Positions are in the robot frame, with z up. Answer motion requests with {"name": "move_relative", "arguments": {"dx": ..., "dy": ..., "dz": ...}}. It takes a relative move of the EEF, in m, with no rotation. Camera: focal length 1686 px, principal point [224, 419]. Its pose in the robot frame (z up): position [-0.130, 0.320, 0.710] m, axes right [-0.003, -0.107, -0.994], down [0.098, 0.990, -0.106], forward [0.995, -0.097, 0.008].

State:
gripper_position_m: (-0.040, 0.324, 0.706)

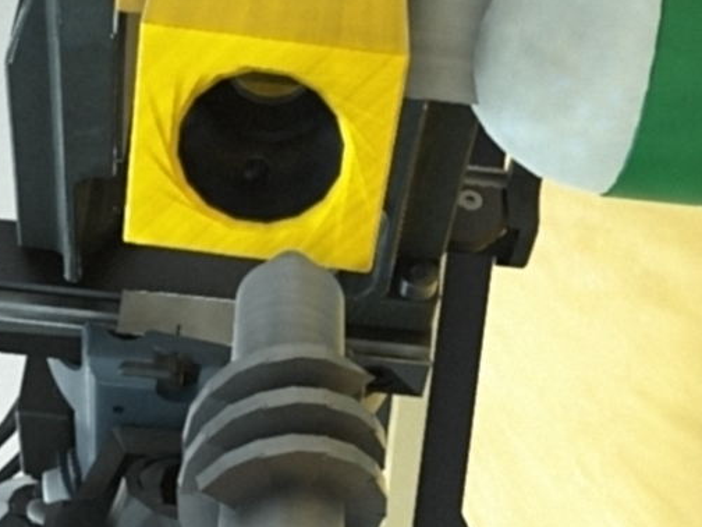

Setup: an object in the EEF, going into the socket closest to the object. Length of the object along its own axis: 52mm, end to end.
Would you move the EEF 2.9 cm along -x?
{"name": "move_relative", "arguments": {"dx": -0.029, "dy": 0.000, "dz": 0.000}}
